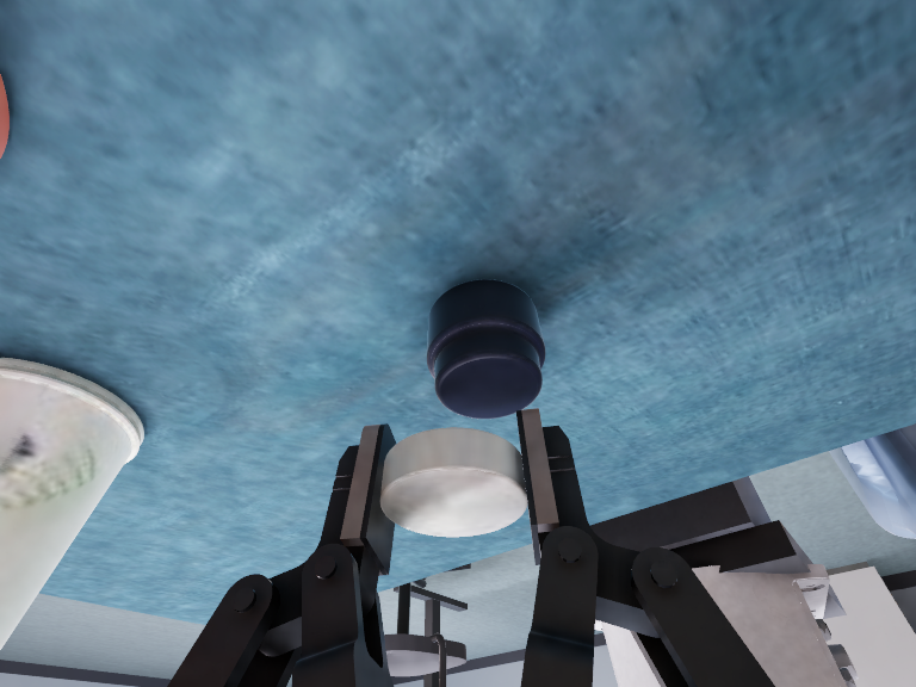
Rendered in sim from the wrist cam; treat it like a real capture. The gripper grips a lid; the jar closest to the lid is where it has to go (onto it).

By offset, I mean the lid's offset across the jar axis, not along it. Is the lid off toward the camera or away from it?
away

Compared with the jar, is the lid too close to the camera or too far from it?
Too far

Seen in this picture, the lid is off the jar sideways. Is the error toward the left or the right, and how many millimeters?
Toward the left, 12.0 mm

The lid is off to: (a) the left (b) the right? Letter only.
a

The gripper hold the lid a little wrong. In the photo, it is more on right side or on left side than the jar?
Left side
